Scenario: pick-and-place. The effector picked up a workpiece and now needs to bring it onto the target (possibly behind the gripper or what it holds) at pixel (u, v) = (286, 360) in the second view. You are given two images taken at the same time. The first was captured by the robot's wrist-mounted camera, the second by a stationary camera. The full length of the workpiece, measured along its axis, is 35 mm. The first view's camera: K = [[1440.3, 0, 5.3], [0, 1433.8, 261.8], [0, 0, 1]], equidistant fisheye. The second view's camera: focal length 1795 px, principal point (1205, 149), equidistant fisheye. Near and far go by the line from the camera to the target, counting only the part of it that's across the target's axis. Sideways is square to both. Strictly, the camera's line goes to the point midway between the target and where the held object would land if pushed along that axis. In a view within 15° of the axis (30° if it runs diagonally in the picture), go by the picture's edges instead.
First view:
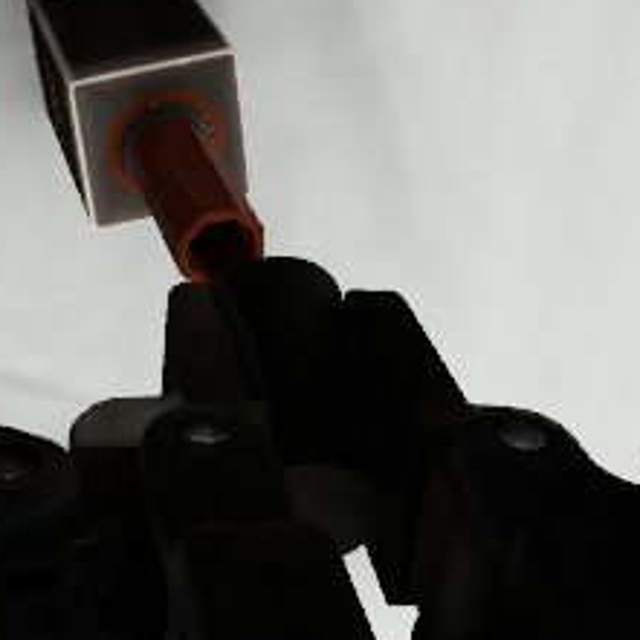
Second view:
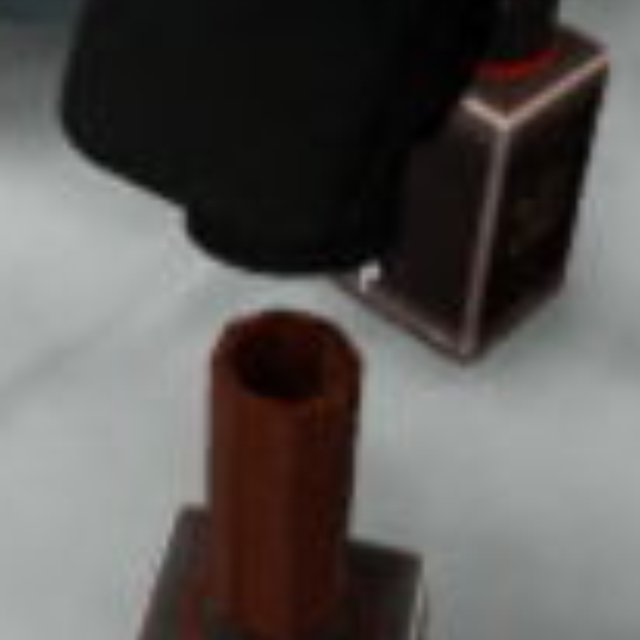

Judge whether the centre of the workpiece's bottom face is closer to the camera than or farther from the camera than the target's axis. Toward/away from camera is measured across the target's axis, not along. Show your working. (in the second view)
The second view: leading end at (295, 224), target at (286, 360)
The first view: leading end at (275, 307), target at (222, 251)
Let g be the gap along the axis, d the offset away from the second view's camera, and s the offset to the right in the second view
s ≈ -0.1 mm
In the second view it looks 9.9 mm out along the axis: 0.73 g + 0.69 d = 9.9
In the first view it looks 2.6 mm across the axis (right is positive): -0.99 d + 0.13 s = 2.6
Solving: g = 16.1 mm, d = -2.6 mm
Answer: closer
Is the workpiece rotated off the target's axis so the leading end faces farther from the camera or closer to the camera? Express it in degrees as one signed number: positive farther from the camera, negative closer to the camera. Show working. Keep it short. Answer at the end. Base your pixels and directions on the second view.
If it were straight, the workpiece would be seen about 51° from end-on
It's seen about 63° from end-on
Its rear end leans 63 - 51 = 12° farther from the camera, so its leading end points closer to the camera
Answer: -12
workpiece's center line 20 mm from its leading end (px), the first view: (292, 421)
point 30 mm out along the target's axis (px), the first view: (288, 378)
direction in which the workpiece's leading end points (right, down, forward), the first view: [0.04, -0.62, 0.78]
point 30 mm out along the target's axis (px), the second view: (315, 43)
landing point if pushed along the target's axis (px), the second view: (284, 383)
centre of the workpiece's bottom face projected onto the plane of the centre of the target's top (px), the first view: (240, 244)
